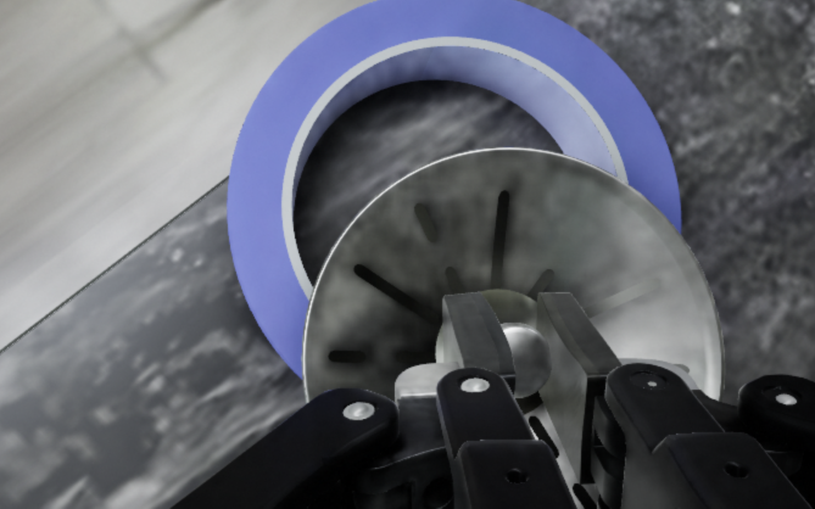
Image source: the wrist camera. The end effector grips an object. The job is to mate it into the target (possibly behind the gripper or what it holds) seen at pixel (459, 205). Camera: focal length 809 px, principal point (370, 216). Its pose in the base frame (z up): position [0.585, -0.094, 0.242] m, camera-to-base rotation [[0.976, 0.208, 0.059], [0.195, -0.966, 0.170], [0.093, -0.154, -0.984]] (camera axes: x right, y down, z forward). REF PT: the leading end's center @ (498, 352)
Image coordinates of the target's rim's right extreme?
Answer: (623, 208)
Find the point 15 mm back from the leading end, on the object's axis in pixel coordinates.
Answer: (514, 355)
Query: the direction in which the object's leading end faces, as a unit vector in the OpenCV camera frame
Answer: [-0.05, 0.13, 0.99]
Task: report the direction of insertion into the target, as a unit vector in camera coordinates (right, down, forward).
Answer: [-0.09, 0.15, 0.98]
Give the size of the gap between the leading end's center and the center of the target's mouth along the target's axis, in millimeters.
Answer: 3.1
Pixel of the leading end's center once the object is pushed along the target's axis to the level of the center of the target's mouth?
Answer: (494, 352)
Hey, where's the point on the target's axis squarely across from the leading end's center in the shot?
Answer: (462, 203)
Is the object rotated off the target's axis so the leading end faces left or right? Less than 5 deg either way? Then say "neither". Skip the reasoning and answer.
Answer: neither
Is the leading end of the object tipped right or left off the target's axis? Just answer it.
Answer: right
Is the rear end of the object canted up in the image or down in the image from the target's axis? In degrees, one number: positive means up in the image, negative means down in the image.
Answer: -1
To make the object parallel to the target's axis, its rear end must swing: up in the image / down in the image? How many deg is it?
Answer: 1 deg up
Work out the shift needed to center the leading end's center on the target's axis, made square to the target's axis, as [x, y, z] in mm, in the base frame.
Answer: [-13.6, 30.9, 0.0]
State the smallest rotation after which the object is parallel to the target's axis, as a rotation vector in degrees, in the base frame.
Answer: [-2, 2, 0]
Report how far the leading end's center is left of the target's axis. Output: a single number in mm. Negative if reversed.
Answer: -7.3
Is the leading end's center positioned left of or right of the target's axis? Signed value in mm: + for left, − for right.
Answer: -7.3
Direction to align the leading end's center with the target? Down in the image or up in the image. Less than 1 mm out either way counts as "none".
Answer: up
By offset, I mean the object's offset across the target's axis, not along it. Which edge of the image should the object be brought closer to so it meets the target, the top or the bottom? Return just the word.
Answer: top
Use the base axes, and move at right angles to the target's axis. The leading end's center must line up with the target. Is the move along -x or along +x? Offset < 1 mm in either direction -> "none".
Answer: -x
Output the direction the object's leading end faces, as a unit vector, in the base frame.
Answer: [0.03, 0.03, -1.00]
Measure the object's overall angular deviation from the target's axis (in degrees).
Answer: 3
